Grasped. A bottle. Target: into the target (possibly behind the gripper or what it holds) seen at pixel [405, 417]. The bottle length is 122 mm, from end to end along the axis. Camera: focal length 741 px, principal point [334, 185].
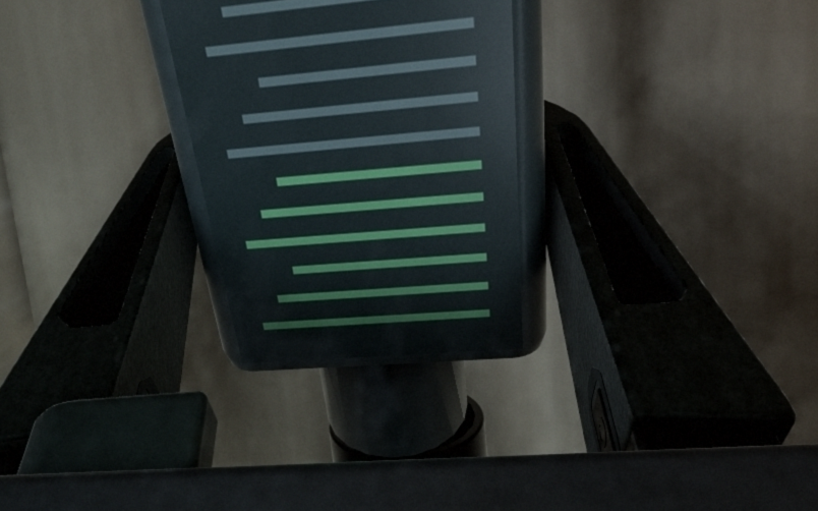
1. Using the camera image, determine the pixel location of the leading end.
[396, 404]

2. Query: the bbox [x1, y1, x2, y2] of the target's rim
[337, 386, 473, 453]

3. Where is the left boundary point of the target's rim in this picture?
[336, 423]

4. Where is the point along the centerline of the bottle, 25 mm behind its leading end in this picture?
[384, 309]

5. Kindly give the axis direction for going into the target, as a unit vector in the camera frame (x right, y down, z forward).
[0.12, 0.98, 0.17]

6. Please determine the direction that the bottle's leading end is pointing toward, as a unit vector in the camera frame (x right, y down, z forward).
[0.13, 0.90, 0.42]

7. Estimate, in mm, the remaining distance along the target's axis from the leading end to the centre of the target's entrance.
7.7 mm

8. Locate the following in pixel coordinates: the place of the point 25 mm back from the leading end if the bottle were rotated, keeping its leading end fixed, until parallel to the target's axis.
[384, 295]

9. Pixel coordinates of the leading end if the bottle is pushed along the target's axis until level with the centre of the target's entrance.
[400, 436]

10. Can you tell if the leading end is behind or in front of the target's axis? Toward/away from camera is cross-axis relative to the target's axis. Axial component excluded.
In front

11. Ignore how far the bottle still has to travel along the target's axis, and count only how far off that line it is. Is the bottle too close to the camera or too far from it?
Too close

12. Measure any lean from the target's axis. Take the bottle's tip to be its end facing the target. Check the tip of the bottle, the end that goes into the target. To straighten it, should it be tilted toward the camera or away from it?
Toward the camera
